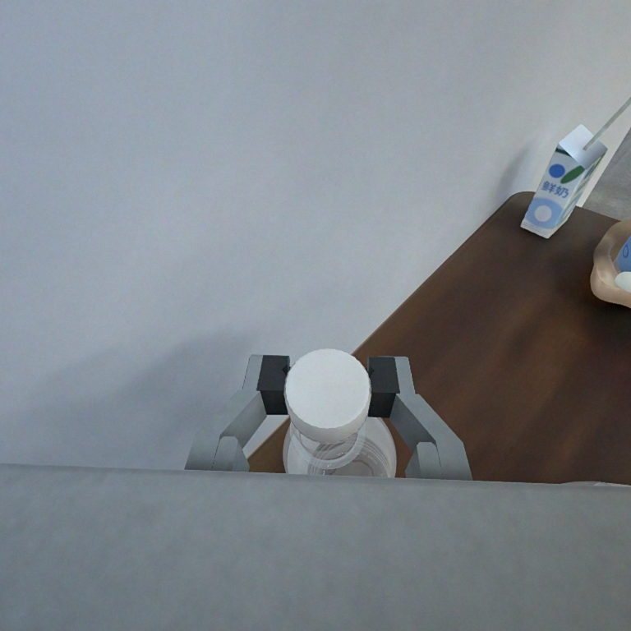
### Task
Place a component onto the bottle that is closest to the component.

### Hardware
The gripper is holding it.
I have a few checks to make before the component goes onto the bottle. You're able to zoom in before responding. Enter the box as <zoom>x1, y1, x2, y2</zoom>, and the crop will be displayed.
<zoom>260, 370, 410, 520</zoom>
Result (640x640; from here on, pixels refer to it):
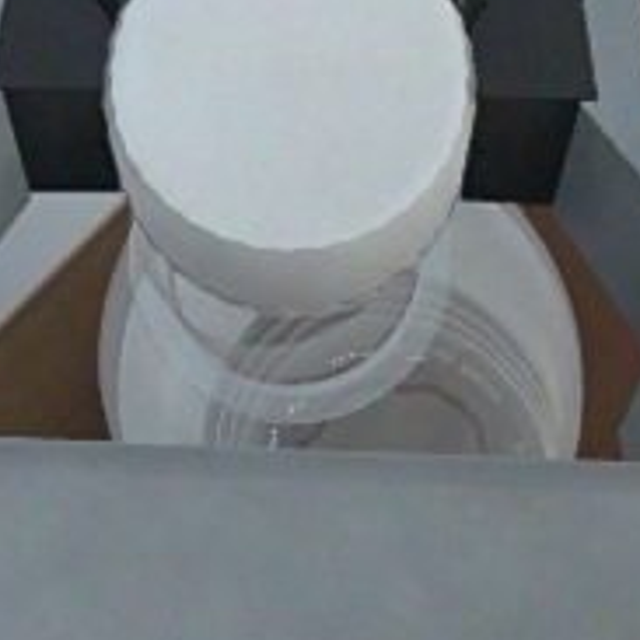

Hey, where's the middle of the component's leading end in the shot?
(291,142)

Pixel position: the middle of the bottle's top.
(288,241)

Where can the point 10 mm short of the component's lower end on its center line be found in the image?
(289,103)

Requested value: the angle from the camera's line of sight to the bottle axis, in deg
17.1

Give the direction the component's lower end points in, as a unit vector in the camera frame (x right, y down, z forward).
[0.05, 0.56, 0.83]

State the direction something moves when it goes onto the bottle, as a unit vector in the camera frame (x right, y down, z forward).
[0.15, 0.56, 0.82]

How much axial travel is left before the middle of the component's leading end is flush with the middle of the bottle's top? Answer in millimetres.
18.3 mm

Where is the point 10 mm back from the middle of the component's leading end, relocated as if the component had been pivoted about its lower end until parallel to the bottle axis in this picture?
(277,102)

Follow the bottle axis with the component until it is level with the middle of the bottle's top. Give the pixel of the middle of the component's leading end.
(312,203)

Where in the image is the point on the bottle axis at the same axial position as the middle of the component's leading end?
(263,184)

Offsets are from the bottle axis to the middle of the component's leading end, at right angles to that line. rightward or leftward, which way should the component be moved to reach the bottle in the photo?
leftward

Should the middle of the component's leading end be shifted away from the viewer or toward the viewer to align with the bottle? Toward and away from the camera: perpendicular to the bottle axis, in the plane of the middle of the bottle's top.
Toward

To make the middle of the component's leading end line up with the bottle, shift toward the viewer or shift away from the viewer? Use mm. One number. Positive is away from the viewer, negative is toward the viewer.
-2.7

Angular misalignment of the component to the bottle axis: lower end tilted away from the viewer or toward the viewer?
Away

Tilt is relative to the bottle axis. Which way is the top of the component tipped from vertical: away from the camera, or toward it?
toward

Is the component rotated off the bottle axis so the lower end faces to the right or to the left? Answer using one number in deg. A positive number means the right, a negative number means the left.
-5.5

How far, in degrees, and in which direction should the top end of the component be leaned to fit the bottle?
5.5° to the left
